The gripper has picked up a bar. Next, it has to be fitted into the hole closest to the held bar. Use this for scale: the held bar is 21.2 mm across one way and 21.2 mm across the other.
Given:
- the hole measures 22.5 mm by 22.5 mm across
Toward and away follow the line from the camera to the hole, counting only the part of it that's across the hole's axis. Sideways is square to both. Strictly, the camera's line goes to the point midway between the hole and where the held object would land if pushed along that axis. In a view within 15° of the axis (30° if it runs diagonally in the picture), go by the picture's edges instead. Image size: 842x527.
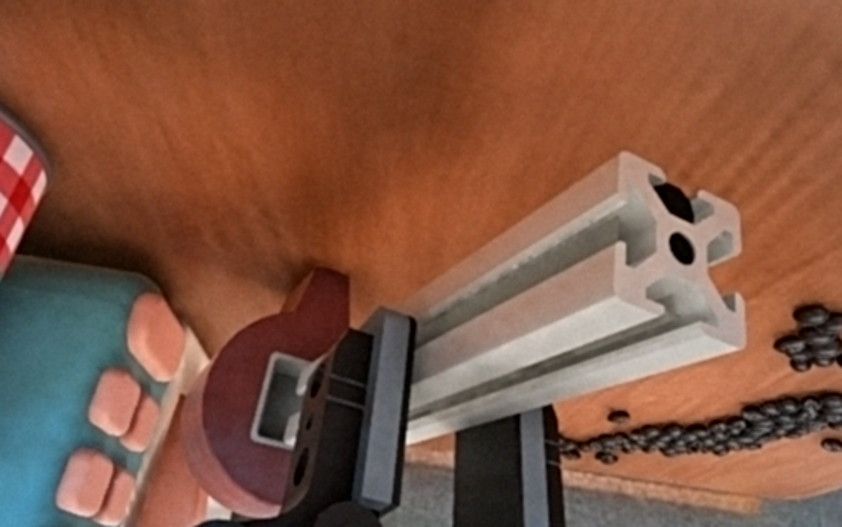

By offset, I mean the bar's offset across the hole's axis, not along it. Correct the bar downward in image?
No
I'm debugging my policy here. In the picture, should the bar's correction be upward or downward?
Upward
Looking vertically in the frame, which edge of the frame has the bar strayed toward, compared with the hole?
The bottom edge
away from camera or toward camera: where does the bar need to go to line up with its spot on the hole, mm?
toward camera, 3.3 mm
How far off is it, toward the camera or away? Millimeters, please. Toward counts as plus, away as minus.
-3.3 mm
